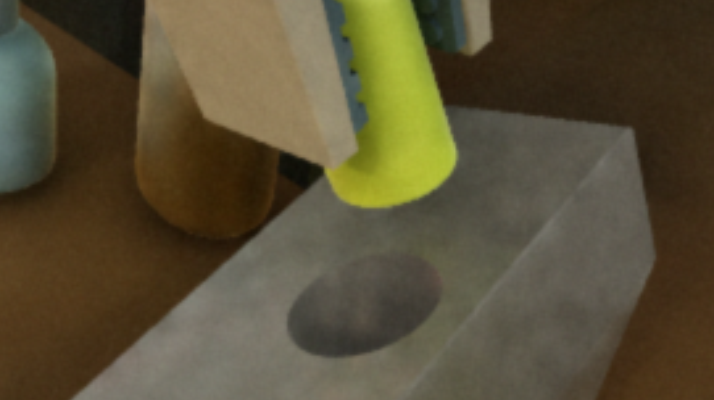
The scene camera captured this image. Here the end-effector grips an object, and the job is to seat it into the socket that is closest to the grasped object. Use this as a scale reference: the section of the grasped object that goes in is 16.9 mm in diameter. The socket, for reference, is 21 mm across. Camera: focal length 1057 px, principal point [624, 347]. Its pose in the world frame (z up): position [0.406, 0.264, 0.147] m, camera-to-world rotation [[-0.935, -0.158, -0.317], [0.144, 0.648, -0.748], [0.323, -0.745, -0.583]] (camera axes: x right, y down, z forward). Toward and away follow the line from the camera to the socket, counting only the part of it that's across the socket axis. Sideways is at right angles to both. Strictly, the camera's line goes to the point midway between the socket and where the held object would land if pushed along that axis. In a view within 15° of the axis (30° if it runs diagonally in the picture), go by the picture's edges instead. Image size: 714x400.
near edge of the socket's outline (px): [380, 348]
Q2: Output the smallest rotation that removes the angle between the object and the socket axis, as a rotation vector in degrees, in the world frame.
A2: [1, 0, 0]
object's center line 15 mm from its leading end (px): [359, 70]
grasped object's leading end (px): [396, 173]
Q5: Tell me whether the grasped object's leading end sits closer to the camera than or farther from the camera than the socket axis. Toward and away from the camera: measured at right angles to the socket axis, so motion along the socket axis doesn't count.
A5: farther
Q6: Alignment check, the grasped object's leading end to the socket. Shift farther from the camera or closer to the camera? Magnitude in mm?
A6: closer, 8.0 mm
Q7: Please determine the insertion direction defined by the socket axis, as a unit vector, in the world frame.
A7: [-0.48, 0.00, -0.88]
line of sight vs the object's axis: 60°
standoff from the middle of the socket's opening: 12.0 mm
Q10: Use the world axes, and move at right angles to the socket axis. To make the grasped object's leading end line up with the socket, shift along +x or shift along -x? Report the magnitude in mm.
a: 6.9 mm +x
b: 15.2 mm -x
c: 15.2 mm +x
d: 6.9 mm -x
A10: a
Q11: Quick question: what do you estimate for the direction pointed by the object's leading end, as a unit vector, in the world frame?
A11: [-0.47, -0.01, -0.88]
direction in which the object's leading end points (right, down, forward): [0.16, 0.72, 0.67]
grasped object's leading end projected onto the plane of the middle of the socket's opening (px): [422, 245]
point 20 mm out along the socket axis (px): [310, 175]
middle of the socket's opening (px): [364, 302]
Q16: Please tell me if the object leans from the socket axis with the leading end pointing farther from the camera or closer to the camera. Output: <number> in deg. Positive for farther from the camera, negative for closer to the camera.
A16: +1
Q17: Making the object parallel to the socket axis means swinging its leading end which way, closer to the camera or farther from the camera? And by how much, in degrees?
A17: closer, 1°
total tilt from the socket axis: 1°
